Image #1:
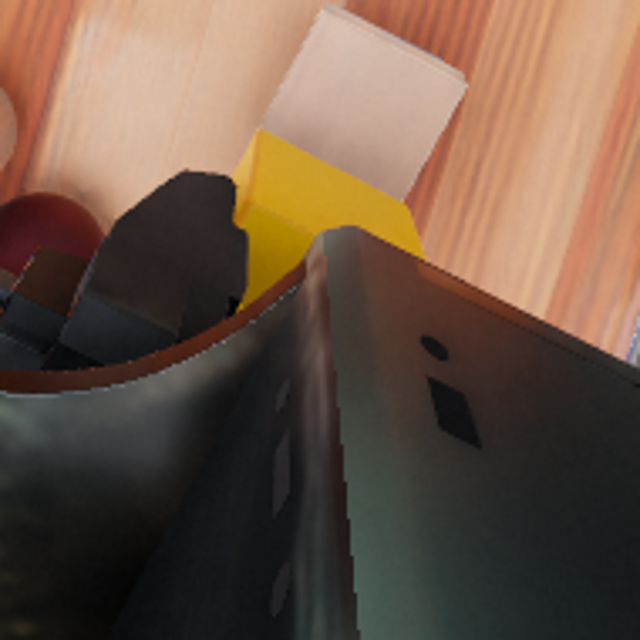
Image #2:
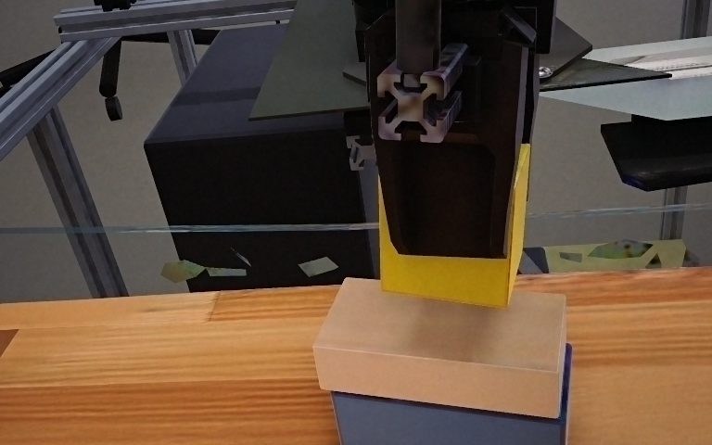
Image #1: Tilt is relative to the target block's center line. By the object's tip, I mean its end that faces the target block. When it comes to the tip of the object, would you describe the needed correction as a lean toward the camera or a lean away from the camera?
Away
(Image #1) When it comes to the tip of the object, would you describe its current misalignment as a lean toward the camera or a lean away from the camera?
Toward
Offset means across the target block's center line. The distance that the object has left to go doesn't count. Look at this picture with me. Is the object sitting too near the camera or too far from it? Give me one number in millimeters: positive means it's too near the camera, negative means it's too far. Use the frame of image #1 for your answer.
-4.4 mm
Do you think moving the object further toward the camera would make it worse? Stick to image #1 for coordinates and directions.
No
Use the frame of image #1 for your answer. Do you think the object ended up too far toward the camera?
No
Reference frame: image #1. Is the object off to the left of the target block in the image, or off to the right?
It's off to the left.
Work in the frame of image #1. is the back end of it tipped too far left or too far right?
right
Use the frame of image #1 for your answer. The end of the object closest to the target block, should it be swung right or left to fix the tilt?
It should be swung right.
